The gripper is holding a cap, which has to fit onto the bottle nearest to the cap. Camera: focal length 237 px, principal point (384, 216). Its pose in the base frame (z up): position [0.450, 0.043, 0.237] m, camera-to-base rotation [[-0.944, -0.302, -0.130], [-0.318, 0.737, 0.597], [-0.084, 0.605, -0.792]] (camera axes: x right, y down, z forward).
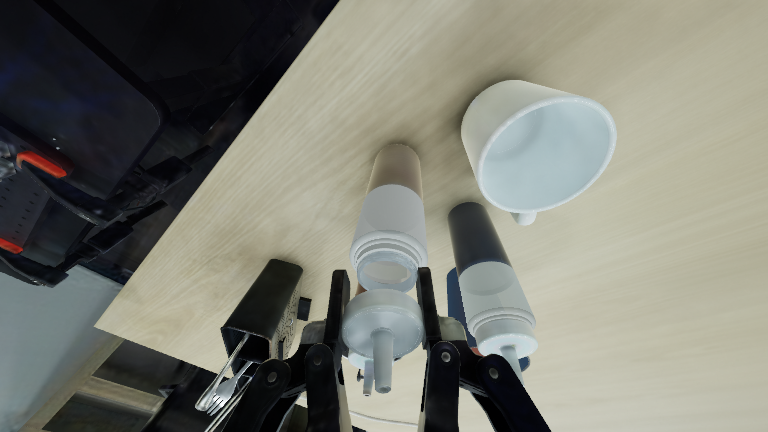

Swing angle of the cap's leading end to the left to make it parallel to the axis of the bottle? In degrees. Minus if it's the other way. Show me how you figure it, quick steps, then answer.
Leading end at (382, 316)
30 mm back along its center line: (383, 380)
If it were straight, that would be at (376, 385)
The difference has a component of 6.2 px to the right
At about 2.46 px/mm, that's 6.2 / 2.46 = 2.5 mm
Its back end leans asin(2.5 / 30) = 5° that way, so its leading end points to the left
Final answer: -5
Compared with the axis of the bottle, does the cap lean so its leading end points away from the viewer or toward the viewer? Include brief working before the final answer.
Leading end at (382, 316)
30 mm back along its center line: (383, 380)
If it were straight, that would be at (376, 385)
The difference has a component of 4.4 px toward the viewer
At about 0.9 px/mm, that's 4.4 / 0.9 = 4.9 mm
Its back end leans asin(4.9 / 30) = 9° that way, so its leading end points away from the viewer
Final answer: Away
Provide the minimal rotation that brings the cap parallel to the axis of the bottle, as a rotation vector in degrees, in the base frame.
[-10, 2, 0]
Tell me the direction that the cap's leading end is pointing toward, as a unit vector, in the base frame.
[0.04, 0.18, -0.98]
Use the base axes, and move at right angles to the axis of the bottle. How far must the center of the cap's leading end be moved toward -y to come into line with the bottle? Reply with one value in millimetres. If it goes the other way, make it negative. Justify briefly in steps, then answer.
Move to the right ≈ 0.0 mm, along [-0.96, -0.27, 0.00]
Move away from the viewer ≈ -4.1 mm, along [-0.27, 0.96, 0.00]
y: 0.0 × -0.27 + -4.1 × 0.96 = -3.9 mm
Final answer: 3.9
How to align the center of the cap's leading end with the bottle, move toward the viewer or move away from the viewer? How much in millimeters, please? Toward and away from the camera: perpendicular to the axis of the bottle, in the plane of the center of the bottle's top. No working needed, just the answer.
Toward, 4.1 mm
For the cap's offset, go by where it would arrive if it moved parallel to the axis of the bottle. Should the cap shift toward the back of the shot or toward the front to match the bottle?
Toward the front
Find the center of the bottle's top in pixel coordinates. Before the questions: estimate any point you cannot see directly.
(386, 279)
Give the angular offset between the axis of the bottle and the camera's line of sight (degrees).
52 degrees
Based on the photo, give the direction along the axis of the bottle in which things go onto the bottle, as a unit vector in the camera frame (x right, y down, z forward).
[0.08, -0.61, 0.79]
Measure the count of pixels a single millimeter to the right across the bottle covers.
1.8
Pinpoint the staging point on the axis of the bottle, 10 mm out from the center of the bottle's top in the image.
(384, 294)
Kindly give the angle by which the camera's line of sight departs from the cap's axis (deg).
51 degrees
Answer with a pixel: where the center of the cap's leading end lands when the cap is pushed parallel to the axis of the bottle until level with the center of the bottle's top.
(385, 283)
